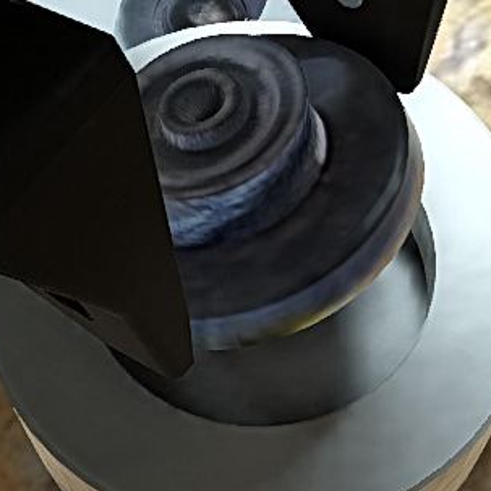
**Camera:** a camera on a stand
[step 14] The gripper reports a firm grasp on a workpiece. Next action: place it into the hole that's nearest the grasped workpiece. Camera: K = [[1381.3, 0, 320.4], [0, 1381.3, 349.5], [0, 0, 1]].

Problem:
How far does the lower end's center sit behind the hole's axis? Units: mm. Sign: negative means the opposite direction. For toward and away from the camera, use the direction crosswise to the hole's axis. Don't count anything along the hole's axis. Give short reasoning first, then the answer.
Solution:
Lower end at [244, 195], hole at [260, 258]
Gap along the axis ≈ 11.7 mm
Pushed straight in, it lands at [245, 232]
Its miss has a component of 25.9 px away from the viewer
Scale that way ≈ 6.33 px/mm
Offset = 25.9 / 6.33 = 4.1 mm
So: 4.1
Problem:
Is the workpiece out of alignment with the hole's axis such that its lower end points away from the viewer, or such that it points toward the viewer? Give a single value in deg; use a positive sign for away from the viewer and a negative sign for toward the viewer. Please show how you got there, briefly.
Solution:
Lower end at [244, 195]
10 mm back along its center line: [221, 148]
If it were straight, that would be at [243, 160]
The difference has a component of 15.1 px away from the viewer
At about 6.81 px/mm, that's 15.1 / 6.81 = 2.2 mm
Its rear end leans asin(2.2 / 10) = 13° that way, so its lower end points toward the viewer
So: -13
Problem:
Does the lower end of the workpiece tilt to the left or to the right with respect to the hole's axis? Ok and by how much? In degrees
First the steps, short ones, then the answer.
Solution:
Lower end at [244, 195]
10 mm back along its center line: [221, 148]
If it were straight, that would be at [243, 160]
The difference has a component of 21.1 px to the left
At about 7.71 px/mm, that's 21.1 / 7.71 = 2.7 mm
Its rear end leans asin(2.7 / 10) = 16° that way, so its lower end points to the right
So: Right, 16°
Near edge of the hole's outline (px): [265, 426]
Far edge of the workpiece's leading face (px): [252, 62]
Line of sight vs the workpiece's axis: 43°
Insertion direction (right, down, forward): [-0.03, 0.35, 0.93]
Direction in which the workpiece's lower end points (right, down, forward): [0.25, 0.53, 0.81]
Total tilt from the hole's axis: 21°
